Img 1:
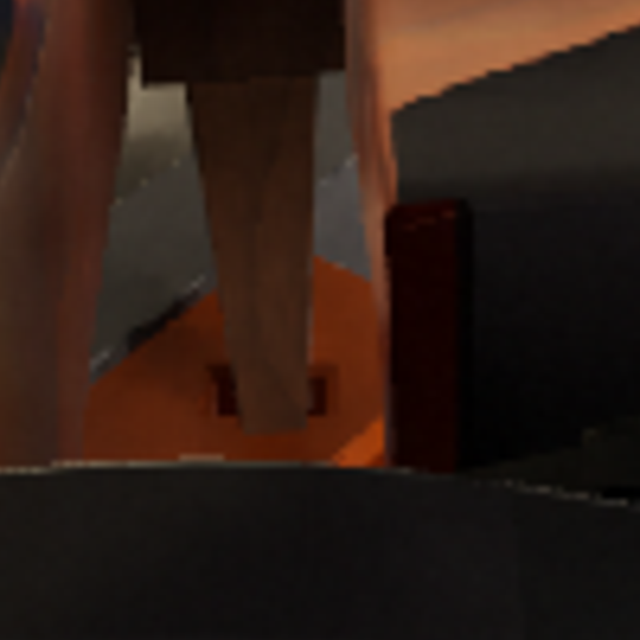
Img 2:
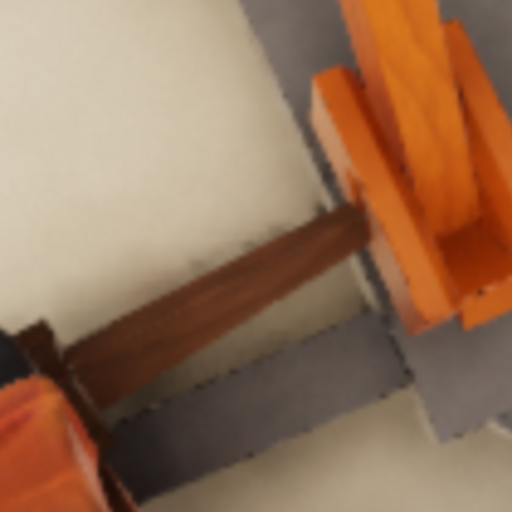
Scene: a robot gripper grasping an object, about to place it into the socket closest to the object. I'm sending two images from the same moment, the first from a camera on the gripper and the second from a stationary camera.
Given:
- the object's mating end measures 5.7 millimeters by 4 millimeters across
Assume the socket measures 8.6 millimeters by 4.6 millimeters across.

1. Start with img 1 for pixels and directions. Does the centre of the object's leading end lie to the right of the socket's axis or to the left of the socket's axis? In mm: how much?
Right, 0.1 mm
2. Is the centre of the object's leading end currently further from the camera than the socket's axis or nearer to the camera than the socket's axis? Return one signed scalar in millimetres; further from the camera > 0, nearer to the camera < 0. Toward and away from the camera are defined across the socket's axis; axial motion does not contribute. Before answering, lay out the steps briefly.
Img 1: leading end at (273, 415), socket at (270, 390)
Img 2: leading end at (361, 221), socket at (359, 199)
Let g be the gap along the axis, d the offset away from img 1's camera, and s the offset to the right in img 1
s ≈ 0.1 mm
In img 1 it looks -1.9 mm out along the axis: 0.73 g + 0.68 d = -1.9
In img 2 it looks 0.8 mm out along the axis: 0.99 g + 0.09 d - 0.07 s = 0.8
Solving: g = 1.2 mm, d = -4.1 mm
Answer: -4.1
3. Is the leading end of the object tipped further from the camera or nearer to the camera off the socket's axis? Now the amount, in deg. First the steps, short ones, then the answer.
If it were straight, the object would be seen about 47° from end-on
It's seen about 40° from end-on
Its rear end leans 47 - 40 = 7° nearer to the camera, so its leading end points further from the camera
Answer: Further, 7°
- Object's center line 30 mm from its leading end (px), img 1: (254, 130)
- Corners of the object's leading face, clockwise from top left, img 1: (239, 397), (305, 392), (308, 433), (241, 438)
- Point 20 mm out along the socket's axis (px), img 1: (259, 188)
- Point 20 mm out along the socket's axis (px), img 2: (216, 265)
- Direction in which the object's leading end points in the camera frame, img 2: [0.87, -0.49, 0.06]
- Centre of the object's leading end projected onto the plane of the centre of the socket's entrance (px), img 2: (370, 217)
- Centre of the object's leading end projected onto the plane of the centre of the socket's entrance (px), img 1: (274, 426)
